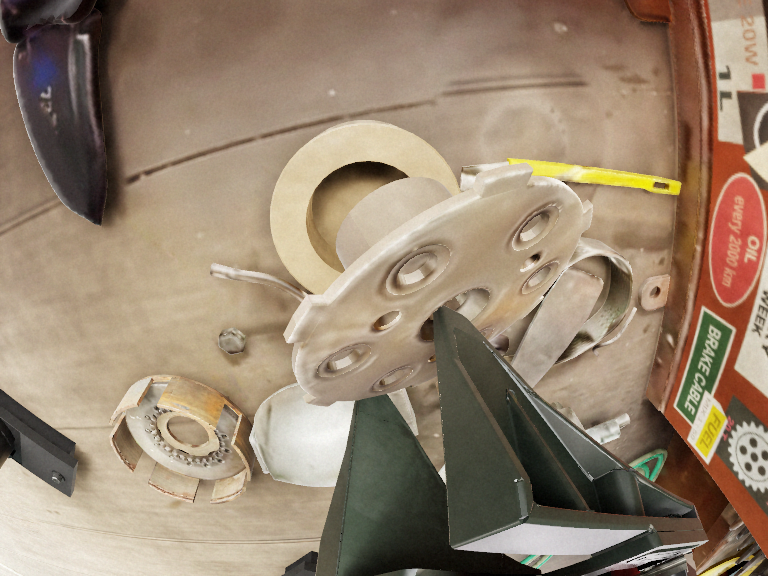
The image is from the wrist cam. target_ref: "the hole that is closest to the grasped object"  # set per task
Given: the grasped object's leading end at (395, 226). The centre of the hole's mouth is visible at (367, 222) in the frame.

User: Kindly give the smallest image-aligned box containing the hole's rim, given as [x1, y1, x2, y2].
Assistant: [306, 161, 428, 278]

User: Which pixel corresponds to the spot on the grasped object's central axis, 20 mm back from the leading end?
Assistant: (421, 265)

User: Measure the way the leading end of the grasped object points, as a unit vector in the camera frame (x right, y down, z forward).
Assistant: [-0.44, -0.75, 0.49]

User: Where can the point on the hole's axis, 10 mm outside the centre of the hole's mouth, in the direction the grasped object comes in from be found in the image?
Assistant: (368, 229)

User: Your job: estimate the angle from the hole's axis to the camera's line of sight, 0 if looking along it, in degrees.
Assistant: 16.5°

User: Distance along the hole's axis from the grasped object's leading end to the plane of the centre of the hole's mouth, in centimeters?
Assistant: 2.09 cm

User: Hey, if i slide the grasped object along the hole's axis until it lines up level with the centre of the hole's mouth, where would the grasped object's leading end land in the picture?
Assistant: (390, 212)

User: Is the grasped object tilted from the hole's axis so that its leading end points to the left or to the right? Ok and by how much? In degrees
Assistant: Left, 16.8°

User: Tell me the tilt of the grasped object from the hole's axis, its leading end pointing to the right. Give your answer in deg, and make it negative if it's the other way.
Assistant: -16.8

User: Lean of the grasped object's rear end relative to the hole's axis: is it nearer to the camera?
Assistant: No

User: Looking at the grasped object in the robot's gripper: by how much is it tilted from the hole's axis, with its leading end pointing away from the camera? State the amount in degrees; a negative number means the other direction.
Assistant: -33.6

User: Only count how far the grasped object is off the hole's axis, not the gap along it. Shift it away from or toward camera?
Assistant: Away

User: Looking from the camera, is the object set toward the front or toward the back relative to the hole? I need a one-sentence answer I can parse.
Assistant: It is set toward the front.
